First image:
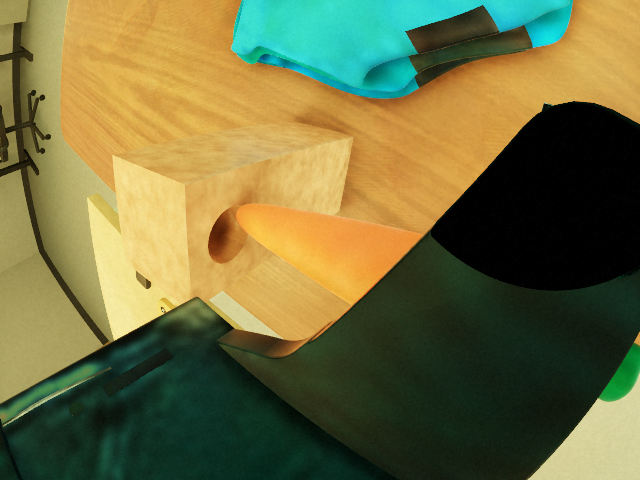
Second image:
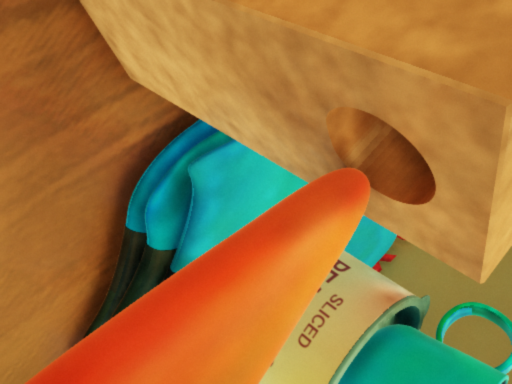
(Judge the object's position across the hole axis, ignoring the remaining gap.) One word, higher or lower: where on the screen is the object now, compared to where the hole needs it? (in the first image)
higher

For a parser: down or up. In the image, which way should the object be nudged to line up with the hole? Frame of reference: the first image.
down

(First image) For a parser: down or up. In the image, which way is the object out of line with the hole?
up

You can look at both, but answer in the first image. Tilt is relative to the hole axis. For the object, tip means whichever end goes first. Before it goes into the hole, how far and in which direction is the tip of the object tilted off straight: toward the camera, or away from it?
3° toward the camera

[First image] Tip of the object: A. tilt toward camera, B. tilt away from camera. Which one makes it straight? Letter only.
B
